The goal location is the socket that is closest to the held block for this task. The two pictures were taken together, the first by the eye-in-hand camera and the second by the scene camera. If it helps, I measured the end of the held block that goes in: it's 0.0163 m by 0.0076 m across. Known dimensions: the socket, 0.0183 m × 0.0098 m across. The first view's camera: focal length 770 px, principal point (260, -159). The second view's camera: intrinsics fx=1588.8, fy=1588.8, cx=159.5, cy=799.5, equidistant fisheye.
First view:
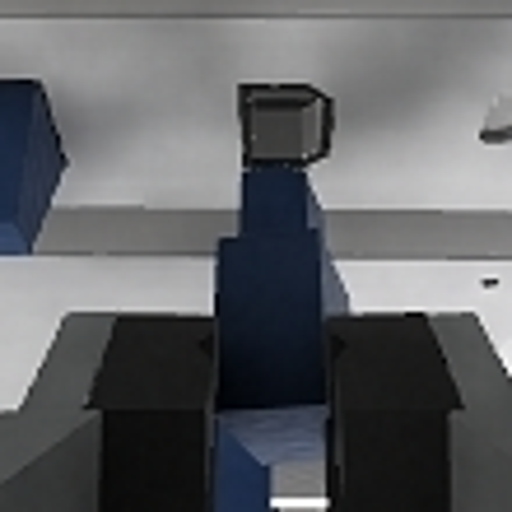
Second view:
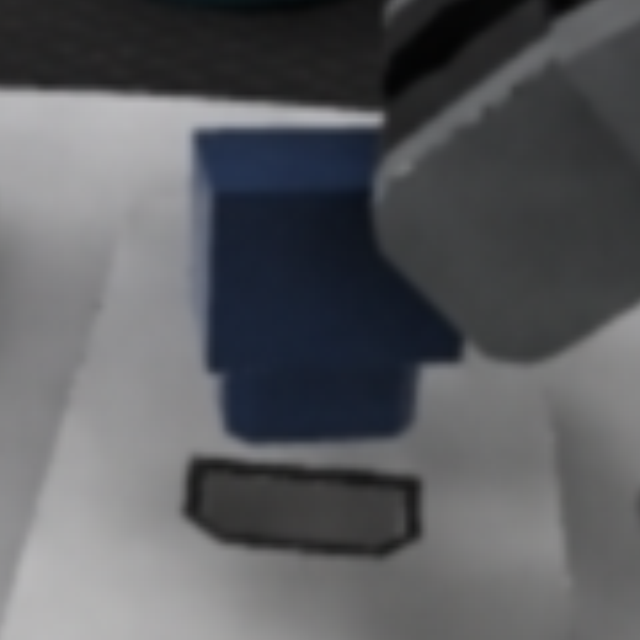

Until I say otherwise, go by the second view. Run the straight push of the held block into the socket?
No. Turn the held block 13.6 degrees clockwise, as seen from its back end. Then push it straight in.

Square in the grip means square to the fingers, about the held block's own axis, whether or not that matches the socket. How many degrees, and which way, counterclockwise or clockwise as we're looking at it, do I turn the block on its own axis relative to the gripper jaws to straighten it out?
14.1 degrees clockwise

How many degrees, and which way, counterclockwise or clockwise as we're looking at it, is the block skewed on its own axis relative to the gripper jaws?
14.1 degrees counterclockwise
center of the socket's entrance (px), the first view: (286, 128)
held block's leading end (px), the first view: (285, 197)
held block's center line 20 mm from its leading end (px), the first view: (290, 382)
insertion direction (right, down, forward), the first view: [0.01, -0.63, 0.77]
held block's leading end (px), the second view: (316, 416)
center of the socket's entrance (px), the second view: (303, 507)
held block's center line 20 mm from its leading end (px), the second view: (331, 210)
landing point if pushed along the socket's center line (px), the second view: (307, 505)
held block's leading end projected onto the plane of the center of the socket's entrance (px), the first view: (284, 127)
